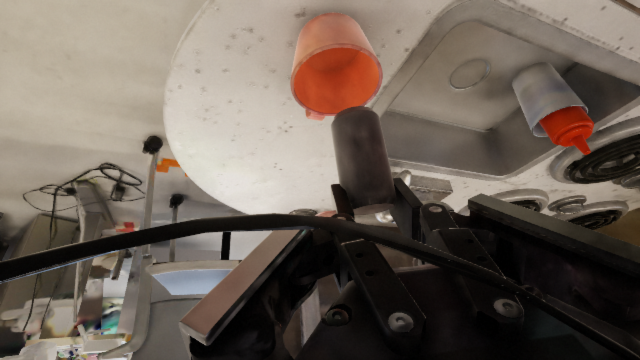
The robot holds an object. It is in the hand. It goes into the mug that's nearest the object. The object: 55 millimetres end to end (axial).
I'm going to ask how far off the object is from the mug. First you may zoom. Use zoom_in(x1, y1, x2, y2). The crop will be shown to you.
zoom_in(160, 0, 460, 300)
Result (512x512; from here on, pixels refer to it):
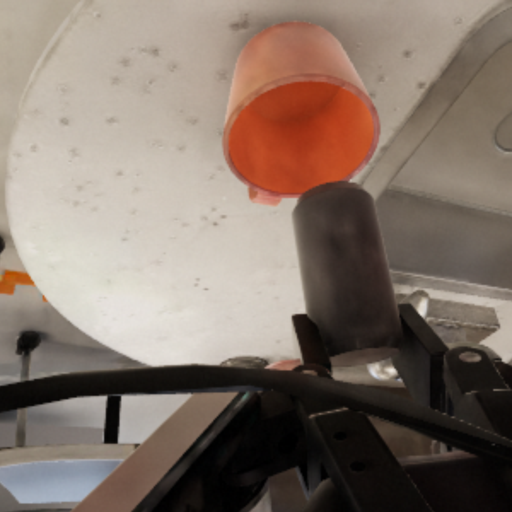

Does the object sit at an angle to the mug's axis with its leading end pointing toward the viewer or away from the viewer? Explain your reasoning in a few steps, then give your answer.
Leading end at (330, 200)
50 mm back along its center line: (357, 343)
If it were straight, that would be at (354, 332)
The difference has a component of 14.5 px away from the viewer
At about 1.45 px/mm, that's 14.5 / 1.45 = 10.0 mm
Its tail end leans asin(10.0 / 50) = 12° that way, so its leading end points toward the viewer
Answer: Toward

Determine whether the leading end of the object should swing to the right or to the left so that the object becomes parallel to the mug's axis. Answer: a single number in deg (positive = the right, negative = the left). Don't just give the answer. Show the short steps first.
Leading end at (330, 200)
50 mm back along its center line: (357, 343)
If it were straight, that would be at (354, 332)
The difference has a component of 2.3 px to the right
At about 3.39 px/mm, that's 2.3 / 3.39 = 0.7 mm
Its tail end leans asin(0.7 / 50) = 1° that way, so its leading end points to the left
Answer: +1

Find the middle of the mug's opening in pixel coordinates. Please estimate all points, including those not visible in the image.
(301, 145)

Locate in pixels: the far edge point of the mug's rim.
(310, 193)

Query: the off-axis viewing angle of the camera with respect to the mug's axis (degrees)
44

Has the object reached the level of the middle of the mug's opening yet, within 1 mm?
No

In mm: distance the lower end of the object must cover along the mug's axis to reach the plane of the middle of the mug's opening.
27.3 mm

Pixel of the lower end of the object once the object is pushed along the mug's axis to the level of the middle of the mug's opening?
(320, 143)
